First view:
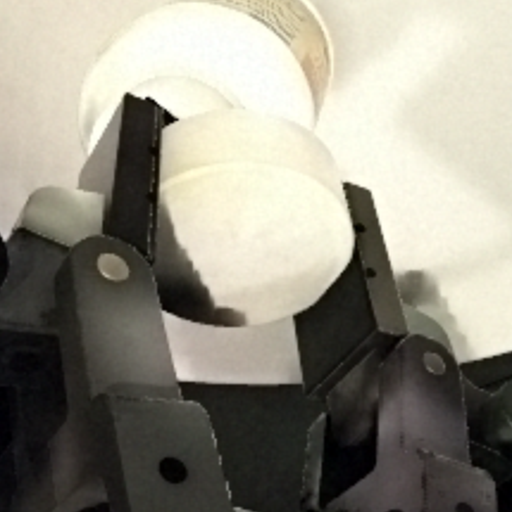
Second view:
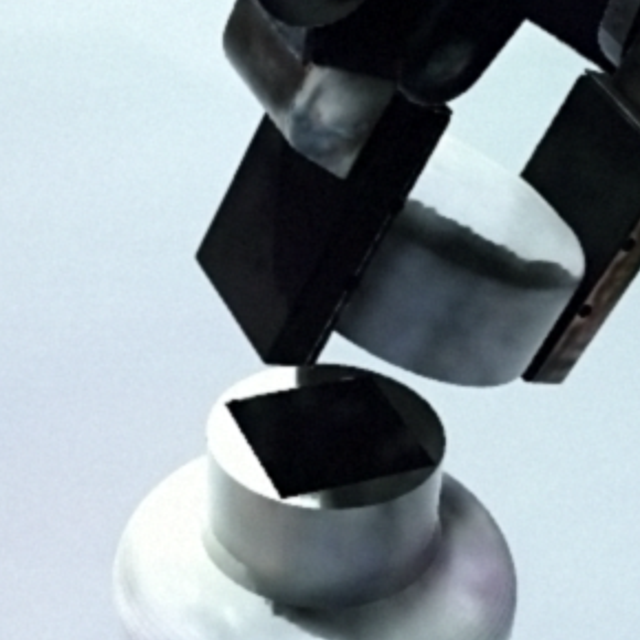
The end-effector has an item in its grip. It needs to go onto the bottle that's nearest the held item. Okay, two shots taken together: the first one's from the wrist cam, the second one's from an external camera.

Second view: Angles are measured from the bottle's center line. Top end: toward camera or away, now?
away
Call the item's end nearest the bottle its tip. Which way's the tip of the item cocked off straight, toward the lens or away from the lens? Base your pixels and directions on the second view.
Toward
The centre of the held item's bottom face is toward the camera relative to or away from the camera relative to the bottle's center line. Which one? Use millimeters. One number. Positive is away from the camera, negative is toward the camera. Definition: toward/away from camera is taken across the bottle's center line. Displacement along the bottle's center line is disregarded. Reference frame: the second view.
15
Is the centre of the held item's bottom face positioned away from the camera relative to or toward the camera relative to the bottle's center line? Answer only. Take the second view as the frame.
away
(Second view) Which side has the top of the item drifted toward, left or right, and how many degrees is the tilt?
Right, 21°
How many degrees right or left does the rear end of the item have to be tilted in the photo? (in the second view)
21° left.
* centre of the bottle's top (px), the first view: (160, 164)
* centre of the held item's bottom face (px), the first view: (233, 196)
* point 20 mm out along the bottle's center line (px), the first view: (129, 204)
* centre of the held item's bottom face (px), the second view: (399, 290)
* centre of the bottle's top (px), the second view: (327, 431)
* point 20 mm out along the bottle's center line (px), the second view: (336, 300)
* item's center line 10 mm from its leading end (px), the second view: (434, 228)
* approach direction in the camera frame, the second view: [-0.10, 0.76, 0.64]
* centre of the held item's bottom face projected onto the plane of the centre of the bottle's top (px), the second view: (391, 368)
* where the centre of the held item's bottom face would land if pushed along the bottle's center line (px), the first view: (245, 170)
